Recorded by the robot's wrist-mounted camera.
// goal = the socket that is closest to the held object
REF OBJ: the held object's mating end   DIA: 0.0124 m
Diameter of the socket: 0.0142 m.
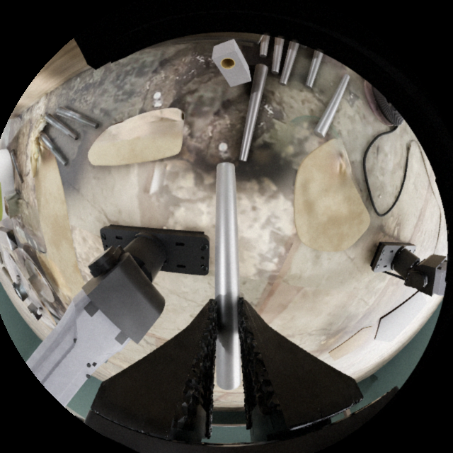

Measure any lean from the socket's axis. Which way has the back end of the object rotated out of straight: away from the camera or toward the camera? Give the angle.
Away from the camera, 5°

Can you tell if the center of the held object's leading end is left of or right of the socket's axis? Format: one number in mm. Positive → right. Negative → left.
-1.6

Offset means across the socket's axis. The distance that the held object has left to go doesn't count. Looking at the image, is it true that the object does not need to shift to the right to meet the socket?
No

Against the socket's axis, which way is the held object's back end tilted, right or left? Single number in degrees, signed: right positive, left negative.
1

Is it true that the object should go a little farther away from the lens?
Yes

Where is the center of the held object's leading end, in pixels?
(225, 165)

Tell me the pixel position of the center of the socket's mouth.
(227, 63)

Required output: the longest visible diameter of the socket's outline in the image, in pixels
13 px

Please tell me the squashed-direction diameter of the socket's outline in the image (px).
10 px

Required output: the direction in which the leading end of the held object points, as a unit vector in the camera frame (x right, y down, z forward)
[-0.01, -1.00, 0.04]

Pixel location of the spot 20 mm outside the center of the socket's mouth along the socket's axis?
(227, 71)

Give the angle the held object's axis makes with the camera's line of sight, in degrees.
67°

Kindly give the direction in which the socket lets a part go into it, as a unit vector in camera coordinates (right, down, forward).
[0.00, -0.99, 0.12]

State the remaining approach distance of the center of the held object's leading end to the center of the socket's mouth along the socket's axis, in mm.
Hard to tell from this far: roughly 138 to 160 mm. A closer look would settle it.

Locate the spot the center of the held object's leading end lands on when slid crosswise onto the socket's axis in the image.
(228, 171)

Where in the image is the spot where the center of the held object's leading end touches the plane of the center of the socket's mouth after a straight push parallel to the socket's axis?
(226, 56)
